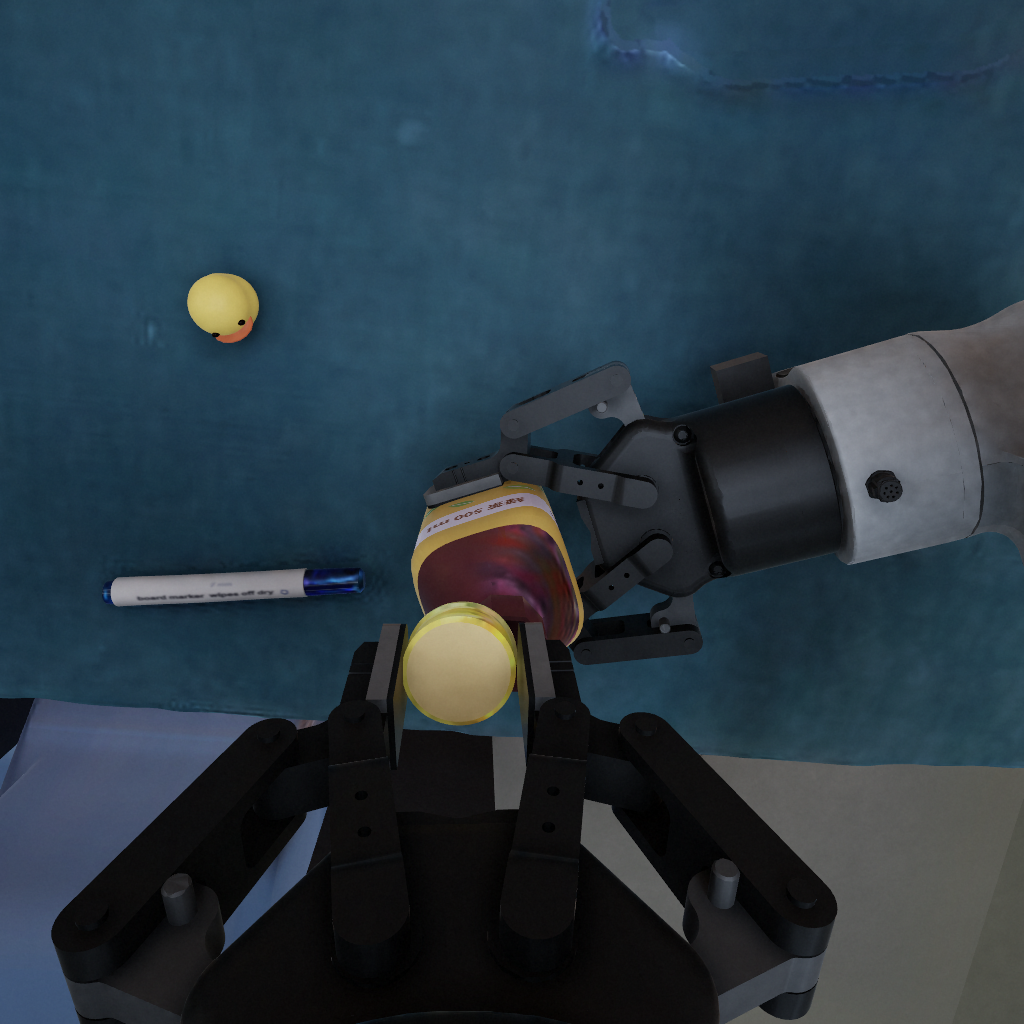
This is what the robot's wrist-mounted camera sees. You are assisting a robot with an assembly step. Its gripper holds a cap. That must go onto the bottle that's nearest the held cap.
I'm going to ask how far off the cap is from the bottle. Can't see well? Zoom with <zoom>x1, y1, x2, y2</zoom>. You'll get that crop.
<zoom>340, 460, 620, 740</zoom>
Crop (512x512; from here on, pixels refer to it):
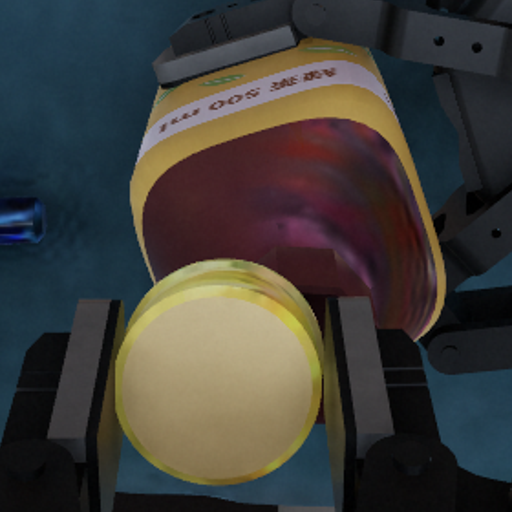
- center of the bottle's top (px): [304, 355]
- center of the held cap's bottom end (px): [223, 355]
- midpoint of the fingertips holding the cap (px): [224, 369]
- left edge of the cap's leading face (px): [123, 359]
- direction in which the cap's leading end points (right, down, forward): [-0.05, -0.02, 1.00]
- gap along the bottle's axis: 9 mm
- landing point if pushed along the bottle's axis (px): [224, 333]

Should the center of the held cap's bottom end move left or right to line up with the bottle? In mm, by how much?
14 mm right

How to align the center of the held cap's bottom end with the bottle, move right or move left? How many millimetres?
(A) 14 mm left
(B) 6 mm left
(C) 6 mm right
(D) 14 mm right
D

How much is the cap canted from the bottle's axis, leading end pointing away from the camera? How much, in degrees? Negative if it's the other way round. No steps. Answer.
12

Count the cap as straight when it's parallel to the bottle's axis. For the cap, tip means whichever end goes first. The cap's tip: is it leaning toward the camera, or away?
away

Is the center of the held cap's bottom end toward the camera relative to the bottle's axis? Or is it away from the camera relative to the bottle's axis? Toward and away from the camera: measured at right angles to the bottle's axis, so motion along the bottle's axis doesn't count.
toward

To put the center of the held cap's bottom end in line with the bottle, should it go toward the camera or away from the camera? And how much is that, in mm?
5 mm away
